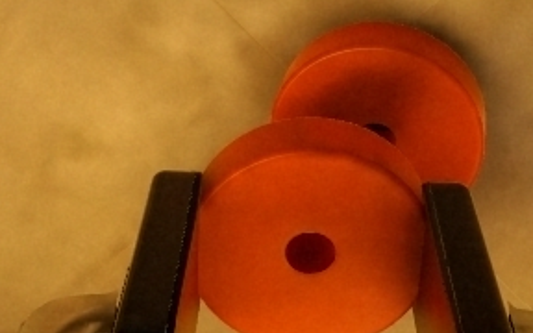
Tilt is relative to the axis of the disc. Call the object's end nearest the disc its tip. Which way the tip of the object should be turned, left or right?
It should be turned to the right.
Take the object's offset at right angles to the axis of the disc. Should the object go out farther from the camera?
No
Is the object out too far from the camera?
Yes
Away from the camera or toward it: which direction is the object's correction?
Toward the camera.
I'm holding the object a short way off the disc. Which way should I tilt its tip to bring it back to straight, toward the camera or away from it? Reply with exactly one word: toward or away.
toward
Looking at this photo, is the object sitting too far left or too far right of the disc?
It's sitting too far left.
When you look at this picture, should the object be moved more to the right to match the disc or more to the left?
right
